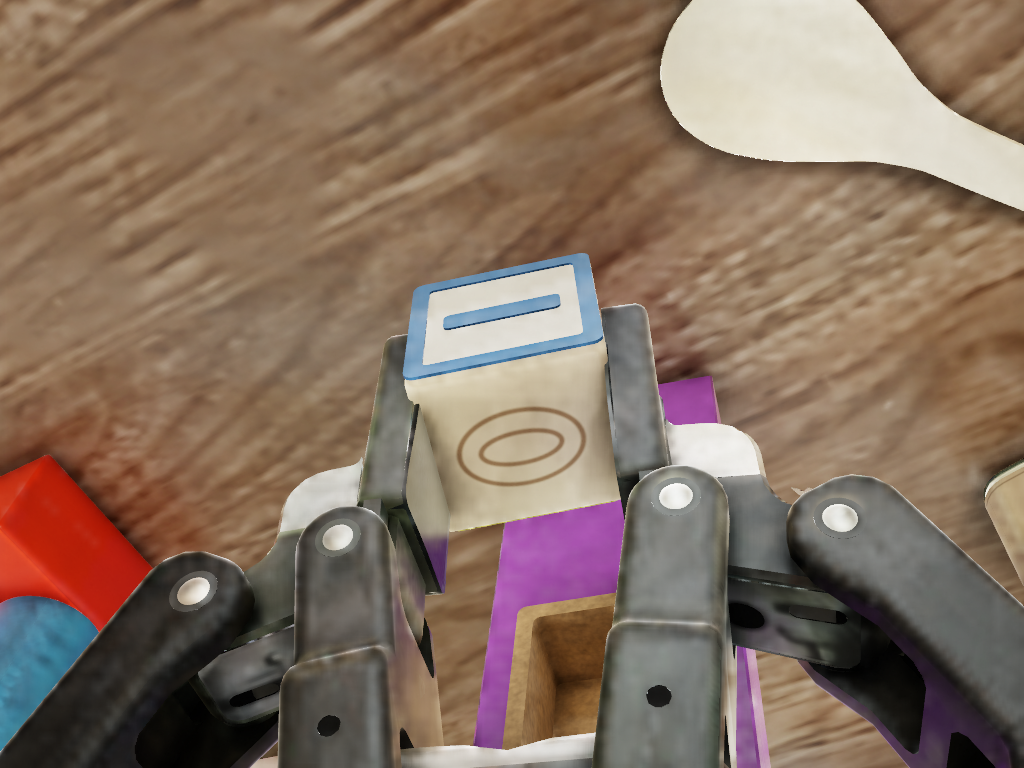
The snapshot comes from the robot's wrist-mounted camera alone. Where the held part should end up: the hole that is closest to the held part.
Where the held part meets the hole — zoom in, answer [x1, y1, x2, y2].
[320, 168, 920, 768]
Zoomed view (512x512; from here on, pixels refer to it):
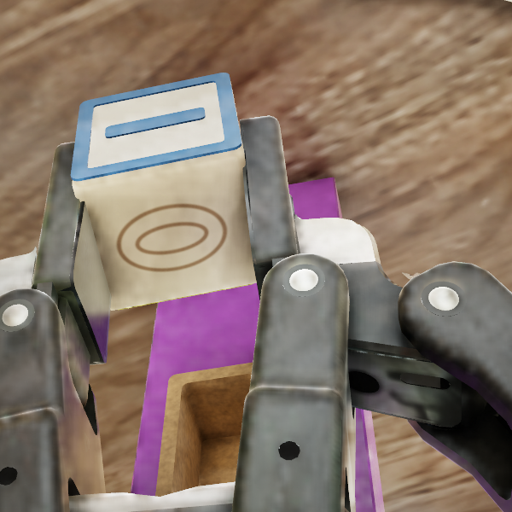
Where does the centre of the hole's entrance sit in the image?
(249, 428)
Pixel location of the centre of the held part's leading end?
(182, 254)
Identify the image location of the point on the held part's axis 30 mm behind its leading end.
(151, 122)
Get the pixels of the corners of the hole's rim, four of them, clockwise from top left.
(182, 381), (320, 363), (330, 484), (170, 500)
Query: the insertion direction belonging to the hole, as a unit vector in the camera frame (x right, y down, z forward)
[0.26, 0.82, 0.51]
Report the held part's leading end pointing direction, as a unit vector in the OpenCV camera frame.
[0.20, 0.84, 0.51]
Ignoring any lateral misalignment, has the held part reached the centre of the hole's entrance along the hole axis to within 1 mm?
no
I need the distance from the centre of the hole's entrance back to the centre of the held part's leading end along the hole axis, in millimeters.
35 mm
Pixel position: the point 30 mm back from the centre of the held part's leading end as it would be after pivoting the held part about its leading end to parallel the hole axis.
(142, 124)
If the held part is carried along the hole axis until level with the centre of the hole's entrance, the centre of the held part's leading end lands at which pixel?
(222, 382)
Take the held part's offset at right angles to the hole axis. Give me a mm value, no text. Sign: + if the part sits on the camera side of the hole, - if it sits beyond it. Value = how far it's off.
-15
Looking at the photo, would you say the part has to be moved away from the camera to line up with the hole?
No
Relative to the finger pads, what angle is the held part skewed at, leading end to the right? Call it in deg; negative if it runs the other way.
1
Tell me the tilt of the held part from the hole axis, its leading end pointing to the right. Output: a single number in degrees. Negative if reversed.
-3
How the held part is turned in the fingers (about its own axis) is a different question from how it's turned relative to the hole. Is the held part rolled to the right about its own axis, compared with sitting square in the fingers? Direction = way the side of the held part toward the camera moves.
yes
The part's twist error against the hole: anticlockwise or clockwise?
The twist error is anticlockwise.
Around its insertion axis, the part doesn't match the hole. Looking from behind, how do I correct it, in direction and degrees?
Clockwise by 6°
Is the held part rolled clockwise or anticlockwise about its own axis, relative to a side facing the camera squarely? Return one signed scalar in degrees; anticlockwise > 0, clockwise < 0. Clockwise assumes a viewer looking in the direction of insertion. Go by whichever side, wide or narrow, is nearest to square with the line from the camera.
-6
